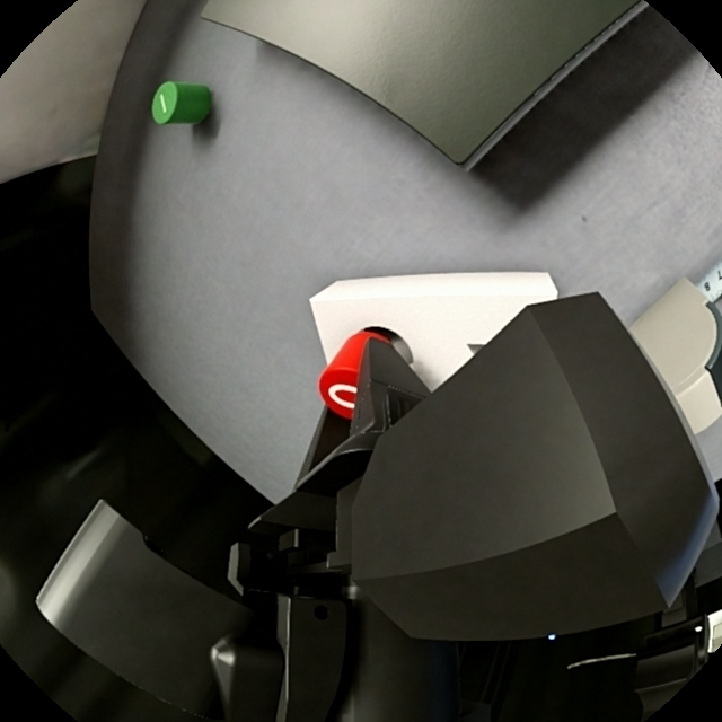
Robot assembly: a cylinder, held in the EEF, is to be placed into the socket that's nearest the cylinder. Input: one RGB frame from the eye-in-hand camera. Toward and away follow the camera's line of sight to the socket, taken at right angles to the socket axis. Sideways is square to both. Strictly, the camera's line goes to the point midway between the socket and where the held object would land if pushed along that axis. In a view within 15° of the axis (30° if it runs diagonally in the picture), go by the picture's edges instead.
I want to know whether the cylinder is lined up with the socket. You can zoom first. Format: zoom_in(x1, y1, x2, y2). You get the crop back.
zoom_in(330, 280, 460, 410)
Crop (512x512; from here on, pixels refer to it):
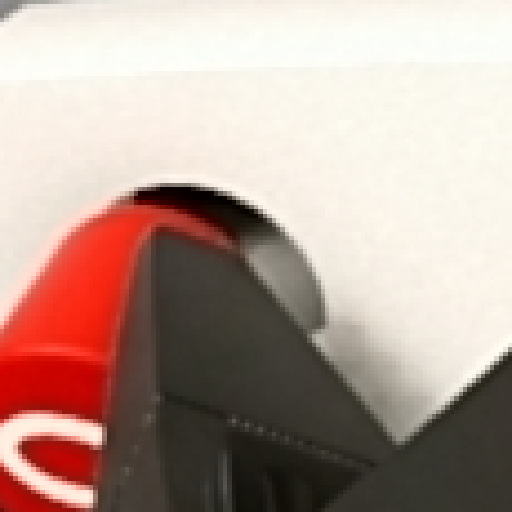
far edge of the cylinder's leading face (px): (109, 376)
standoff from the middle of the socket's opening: 2.3 mm
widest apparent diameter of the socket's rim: 267 px
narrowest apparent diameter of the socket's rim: 212 px
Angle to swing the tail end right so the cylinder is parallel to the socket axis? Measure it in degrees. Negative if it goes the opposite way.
-5
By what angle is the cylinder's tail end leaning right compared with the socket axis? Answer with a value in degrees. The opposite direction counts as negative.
5
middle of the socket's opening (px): (198, 304)
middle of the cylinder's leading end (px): (160, 305)
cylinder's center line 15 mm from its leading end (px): (118, 382)
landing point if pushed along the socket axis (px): (168, 296)
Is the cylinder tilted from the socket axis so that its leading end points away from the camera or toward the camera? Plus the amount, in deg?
1° toward
